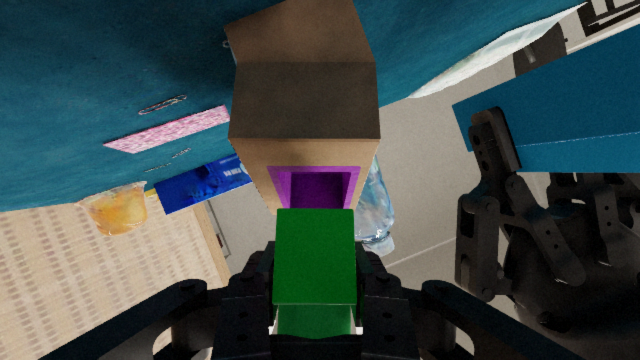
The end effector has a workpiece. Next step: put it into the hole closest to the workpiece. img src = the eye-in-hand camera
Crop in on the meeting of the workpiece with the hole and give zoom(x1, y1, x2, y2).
zoom(140, 30, 470, 360)
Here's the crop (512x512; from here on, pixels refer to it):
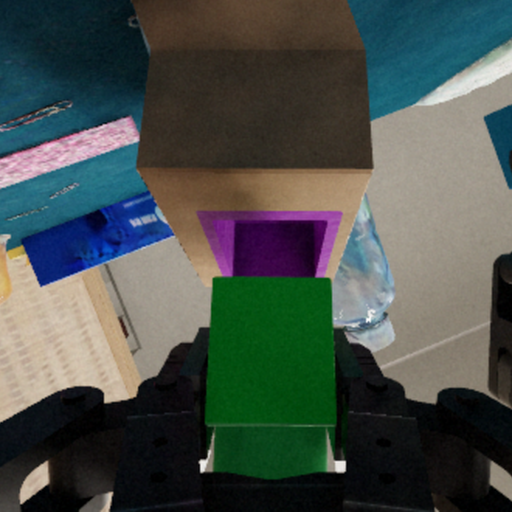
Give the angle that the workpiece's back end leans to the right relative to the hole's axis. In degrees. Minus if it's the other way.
0
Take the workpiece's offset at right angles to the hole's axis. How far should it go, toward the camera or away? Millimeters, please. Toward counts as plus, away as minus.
-20 mm
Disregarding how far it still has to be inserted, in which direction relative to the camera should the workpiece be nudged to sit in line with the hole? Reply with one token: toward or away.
away
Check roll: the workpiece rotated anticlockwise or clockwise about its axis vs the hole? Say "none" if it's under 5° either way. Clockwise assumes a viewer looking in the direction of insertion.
none
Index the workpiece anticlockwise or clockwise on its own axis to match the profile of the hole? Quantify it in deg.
2° anticlockwise
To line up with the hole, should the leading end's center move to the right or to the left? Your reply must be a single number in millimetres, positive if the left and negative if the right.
0
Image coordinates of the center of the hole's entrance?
(272, 254)
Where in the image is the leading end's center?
(271, 303)
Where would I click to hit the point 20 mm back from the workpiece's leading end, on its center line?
(270, 369)
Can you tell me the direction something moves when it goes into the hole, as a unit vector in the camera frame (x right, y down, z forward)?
[0.01, -0.93, 0.36]
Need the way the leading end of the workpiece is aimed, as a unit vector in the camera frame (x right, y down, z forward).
[0.00, -0.93, 0.36]
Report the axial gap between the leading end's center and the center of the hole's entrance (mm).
23
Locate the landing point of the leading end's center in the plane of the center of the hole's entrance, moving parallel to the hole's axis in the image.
(272, 235)
